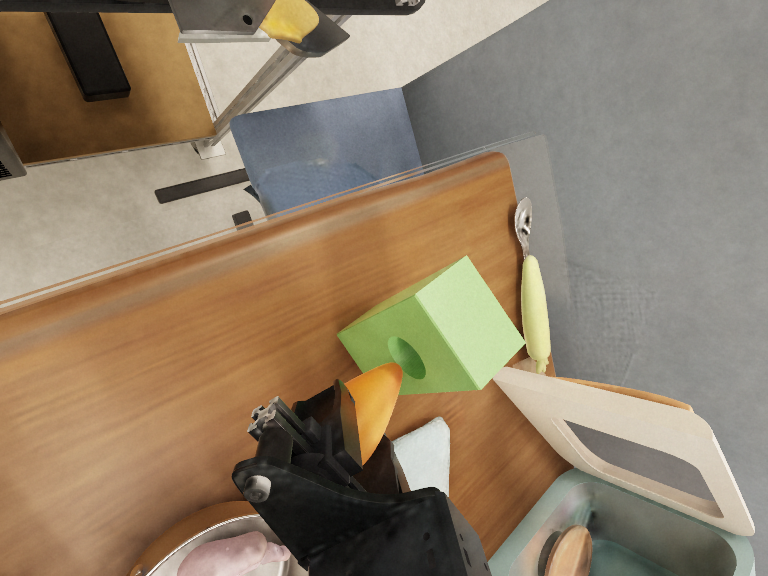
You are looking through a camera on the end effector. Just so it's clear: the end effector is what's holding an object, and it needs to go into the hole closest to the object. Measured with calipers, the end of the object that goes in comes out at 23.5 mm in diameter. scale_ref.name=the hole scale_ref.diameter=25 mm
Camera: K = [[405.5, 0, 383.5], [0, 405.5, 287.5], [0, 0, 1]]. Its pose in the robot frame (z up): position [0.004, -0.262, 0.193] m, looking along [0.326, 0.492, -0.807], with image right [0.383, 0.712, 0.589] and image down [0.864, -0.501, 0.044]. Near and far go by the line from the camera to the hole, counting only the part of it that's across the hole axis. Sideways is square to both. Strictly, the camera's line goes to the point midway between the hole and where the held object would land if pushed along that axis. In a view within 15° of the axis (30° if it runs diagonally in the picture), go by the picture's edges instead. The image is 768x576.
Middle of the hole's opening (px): [406, 358]
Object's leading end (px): [398, 365]
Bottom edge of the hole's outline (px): [423, 378]
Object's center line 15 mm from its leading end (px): [379, 387]
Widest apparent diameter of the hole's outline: 53 px
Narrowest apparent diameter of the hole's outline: 23 px
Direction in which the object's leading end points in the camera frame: [0.62, -0.60, 0.51]
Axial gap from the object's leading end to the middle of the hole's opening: 4 mm
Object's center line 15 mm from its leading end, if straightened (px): [376, 384]
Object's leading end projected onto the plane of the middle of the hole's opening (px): [404, 360]
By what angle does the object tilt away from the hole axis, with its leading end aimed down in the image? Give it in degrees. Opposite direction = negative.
-8
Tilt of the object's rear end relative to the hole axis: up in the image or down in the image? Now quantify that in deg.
Down, 8°
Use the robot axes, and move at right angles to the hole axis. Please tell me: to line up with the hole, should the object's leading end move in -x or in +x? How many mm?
-x, 2 mm
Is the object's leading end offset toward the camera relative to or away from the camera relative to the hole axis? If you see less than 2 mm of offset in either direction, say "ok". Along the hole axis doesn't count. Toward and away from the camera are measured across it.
Away
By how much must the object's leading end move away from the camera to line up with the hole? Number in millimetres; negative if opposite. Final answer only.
-3
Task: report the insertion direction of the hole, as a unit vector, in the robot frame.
[0.00, 1.00, 0.00]
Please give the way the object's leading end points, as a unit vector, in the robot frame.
[-0.12, 0.99, -0.07]
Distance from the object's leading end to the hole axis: 3 mm
